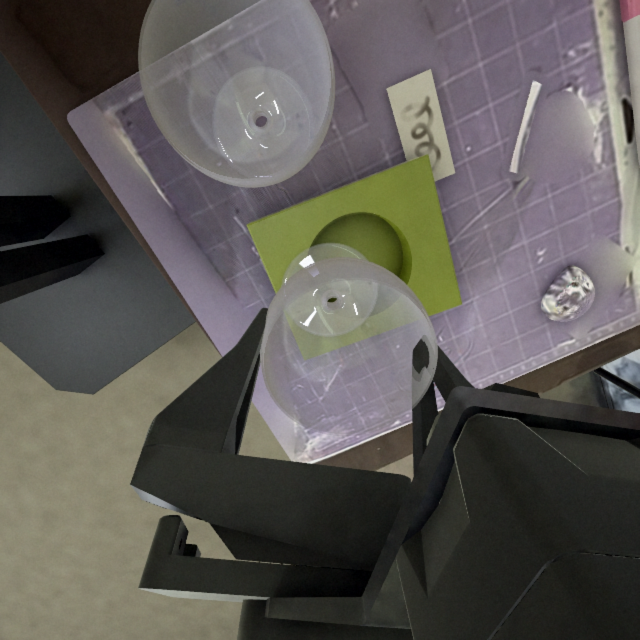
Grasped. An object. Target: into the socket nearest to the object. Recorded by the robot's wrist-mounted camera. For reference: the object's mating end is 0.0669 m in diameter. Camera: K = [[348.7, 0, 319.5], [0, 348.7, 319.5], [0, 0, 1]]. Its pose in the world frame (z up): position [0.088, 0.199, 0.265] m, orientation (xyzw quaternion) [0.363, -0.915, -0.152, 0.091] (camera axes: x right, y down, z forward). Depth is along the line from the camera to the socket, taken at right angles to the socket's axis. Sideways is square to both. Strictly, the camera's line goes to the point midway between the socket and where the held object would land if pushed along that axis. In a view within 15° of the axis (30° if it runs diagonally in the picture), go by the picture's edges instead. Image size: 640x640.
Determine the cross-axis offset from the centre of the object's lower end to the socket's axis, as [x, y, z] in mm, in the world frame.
[-3.2, -25.4, 0.0]
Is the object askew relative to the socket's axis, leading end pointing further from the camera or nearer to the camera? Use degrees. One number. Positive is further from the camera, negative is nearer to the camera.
-1
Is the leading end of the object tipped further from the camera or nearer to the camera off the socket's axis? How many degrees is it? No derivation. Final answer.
1° nearer
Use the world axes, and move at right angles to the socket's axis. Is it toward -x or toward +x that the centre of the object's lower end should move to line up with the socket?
-x
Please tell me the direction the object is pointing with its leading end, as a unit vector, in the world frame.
[0.01, -0.01, -1.00]
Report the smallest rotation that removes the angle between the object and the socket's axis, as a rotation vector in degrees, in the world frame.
[0, 0, 0]
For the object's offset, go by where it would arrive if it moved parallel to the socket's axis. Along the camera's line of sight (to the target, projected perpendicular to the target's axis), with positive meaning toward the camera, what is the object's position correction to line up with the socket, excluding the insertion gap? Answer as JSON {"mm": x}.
{"mm": 5.0}
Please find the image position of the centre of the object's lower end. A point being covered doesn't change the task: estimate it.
(329, 291)
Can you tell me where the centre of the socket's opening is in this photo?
(359, 268)
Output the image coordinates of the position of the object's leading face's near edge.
(306, 248)
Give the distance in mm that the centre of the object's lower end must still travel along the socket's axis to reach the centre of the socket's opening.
Can't tell exactly from this far: probably 0 to 9 mm. A closer look would help.
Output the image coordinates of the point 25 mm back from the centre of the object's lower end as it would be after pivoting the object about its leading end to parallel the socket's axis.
(333, 302)
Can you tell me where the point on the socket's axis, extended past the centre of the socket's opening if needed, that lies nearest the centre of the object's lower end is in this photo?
(359, 268)
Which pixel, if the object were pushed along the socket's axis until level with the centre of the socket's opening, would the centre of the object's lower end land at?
(329, 291)
